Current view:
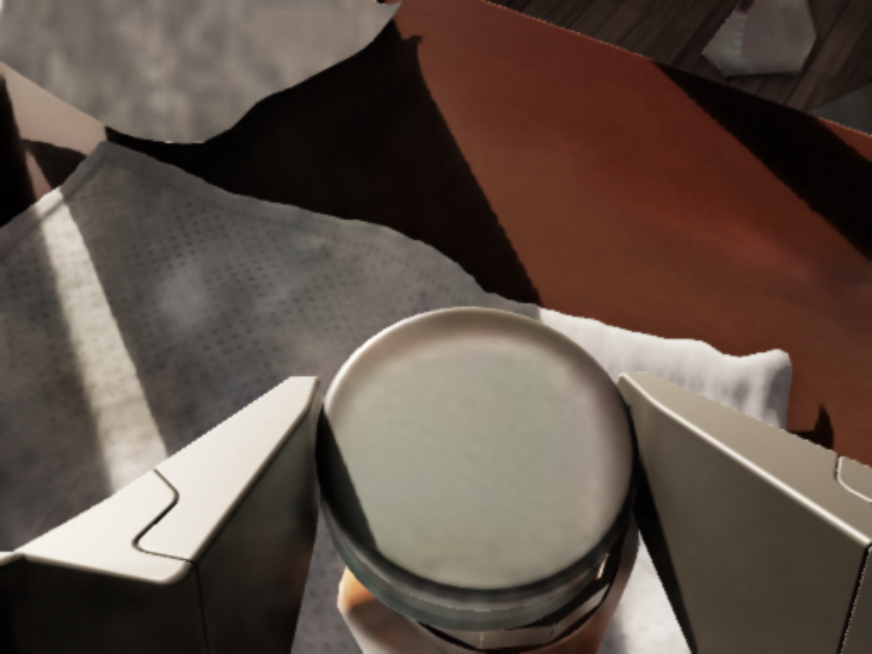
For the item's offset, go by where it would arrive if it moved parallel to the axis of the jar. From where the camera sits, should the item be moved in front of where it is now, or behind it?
in front

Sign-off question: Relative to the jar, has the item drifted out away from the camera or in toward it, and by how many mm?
Out away from the camera, 2.1 mm

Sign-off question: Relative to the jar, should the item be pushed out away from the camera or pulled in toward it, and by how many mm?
In toward the camera, 2.1 mm

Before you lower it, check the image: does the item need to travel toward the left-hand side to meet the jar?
No

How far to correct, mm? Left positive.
-4.5 mm

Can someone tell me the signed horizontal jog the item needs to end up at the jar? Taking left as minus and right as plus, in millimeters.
+4.5 mm

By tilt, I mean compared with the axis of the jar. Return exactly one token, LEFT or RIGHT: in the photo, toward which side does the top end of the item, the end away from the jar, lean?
RIGHT

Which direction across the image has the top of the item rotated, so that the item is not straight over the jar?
Right

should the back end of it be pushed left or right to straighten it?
left
